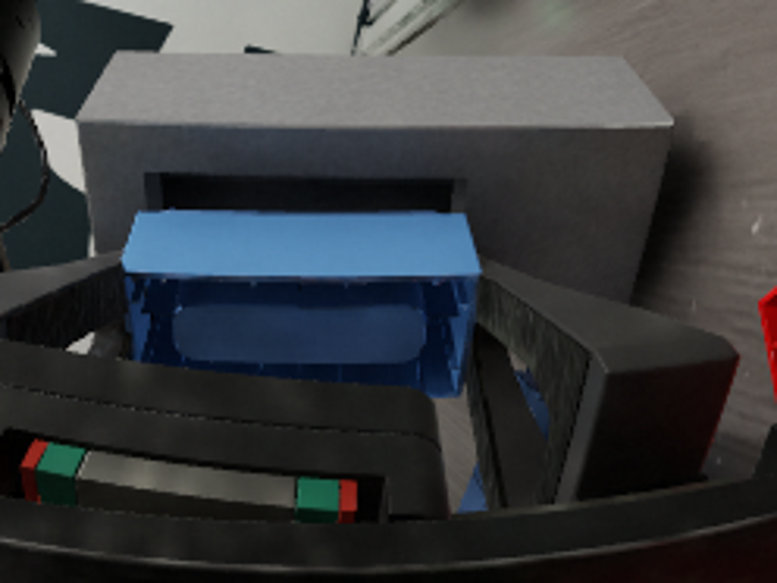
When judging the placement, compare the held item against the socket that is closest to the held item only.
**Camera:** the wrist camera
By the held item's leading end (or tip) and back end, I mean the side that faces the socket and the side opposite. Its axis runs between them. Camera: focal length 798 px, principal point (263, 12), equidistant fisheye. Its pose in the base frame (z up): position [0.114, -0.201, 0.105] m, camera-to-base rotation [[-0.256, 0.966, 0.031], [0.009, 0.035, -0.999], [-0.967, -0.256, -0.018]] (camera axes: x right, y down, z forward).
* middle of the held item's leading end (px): (301, 263)
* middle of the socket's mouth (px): (304, 244)
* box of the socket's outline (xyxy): [142, 171, 468, 304]
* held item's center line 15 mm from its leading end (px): (299, 309)
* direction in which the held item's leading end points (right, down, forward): [0.06, -0.33, 0.94]
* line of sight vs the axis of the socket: 37 degrees
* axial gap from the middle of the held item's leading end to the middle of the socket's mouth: 3.6 mm
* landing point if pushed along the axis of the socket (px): (301, 252)

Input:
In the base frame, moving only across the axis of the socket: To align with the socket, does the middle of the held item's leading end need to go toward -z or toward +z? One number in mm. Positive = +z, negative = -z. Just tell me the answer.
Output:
0.1

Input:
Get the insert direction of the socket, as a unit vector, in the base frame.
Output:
[-0.32, -0.95, 0.00]

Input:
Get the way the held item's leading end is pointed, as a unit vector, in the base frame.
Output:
[-0.31, -0.95, 0.01]

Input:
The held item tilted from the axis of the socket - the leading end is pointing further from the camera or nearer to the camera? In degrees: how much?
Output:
1 degree further

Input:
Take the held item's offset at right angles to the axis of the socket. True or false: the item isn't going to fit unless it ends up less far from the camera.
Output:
True

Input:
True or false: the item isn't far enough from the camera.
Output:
False

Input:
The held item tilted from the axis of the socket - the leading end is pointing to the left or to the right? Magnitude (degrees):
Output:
1 degree left
